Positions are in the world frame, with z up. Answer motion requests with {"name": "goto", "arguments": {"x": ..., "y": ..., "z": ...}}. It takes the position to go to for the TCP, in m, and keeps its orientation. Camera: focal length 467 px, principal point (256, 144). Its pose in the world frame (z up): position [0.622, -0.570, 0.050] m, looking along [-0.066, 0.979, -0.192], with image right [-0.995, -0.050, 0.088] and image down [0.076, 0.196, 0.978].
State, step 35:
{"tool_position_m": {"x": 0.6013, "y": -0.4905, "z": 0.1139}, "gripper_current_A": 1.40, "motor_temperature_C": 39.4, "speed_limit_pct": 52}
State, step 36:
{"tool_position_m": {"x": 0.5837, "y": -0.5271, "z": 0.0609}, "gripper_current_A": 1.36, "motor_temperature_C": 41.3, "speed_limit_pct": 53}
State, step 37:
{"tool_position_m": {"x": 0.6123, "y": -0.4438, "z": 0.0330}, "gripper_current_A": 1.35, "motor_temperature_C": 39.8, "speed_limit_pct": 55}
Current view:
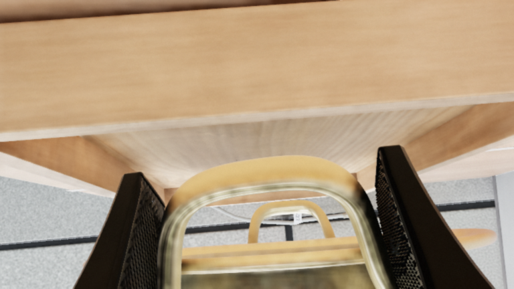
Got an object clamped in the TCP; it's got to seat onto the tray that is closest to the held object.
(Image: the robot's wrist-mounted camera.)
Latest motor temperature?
39.8 C
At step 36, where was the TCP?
{"x": 0.5837, "y": -0.5271, "z": 0.0609}
